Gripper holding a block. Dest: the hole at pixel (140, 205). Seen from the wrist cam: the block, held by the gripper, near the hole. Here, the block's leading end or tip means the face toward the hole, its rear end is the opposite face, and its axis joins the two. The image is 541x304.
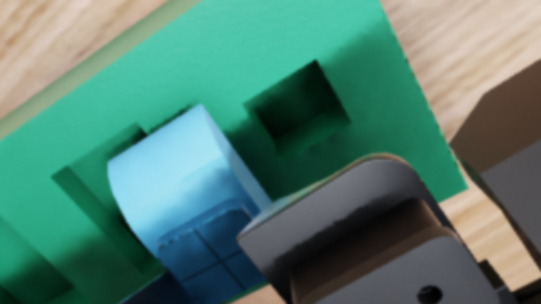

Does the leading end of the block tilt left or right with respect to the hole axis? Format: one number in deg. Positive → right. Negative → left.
-0.9

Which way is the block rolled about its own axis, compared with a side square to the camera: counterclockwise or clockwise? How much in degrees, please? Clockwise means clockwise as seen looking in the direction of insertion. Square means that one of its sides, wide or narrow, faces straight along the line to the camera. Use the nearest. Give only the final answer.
counterclockwise, 27.8°

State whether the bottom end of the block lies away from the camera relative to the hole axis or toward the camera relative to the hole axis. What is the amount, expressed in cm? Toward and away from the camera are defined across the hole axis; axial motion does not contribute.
toward, 1.25 cm

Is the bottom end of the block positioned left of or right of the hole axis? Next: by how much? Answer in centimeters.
right, 1.84 cm

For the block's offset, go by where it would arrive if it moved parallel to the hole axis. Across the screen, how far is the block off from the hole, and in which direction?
18.4 mm to the right

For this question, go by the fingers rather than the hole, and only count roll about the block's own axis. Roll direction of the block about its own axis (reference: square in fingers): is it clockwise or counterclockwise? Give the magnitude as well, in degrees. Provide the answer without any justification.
clockwise, 4.5°

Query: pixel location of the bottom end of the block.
[199, 192]

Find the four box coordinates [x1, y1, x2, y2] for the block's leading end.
[107, 102, 285, 266]

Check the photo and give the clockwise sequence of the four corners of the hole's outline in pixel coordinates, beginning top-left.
[49, 176], [136, 121], [224, 231], [143, 274]

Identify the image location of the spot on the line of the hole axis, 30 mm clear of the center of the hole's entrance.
[135, 265]

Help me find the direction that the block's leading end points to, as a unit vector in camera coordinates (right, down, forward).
[-0.01, -0.55, 0.83]

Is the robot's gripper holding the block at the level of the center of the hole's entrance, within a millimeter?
no

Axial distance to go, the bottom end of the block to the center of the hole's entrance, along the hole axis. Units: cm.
1.13 cm

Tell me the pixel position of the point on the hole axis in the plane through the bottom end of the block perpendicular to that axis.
[138, 226]

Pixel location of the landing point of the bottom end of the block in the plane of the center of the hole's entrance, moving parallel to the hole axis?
[198, 172]
